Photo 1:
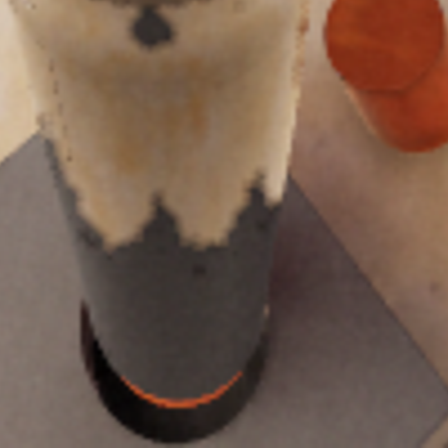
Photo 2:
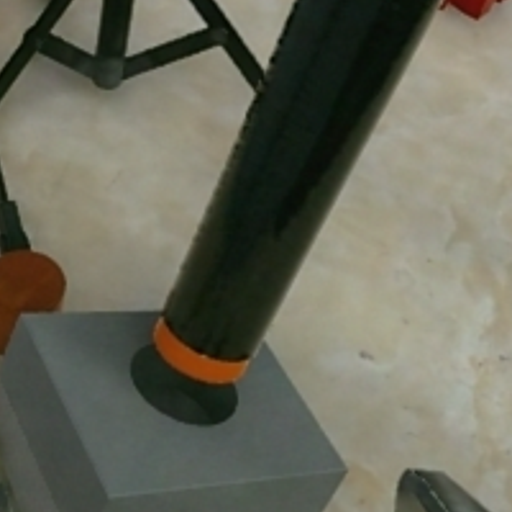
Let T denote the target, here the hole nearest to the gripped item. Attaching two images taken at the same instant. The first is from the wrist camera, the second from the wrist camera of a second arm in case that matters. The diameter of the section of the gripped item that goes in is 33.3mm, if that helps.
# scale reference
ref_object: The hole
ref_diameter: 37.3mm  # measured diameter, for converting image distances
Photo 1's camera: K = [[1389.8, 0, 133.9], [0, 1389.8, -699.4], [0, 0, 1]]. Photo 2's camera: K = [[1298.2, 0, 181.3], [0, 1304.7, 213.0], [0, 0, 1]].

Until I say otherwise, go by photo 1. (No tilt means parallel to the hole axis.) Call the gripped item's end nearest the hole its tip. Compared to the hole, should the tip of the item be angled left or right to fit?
Right.

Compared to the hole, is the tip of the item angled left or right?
Left.

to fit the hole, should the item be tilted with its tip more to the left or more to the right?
right

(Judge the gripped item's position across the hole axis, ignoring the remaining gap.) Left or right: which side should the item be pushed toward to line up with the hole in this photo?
left

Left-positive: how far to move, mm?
1.7 mm
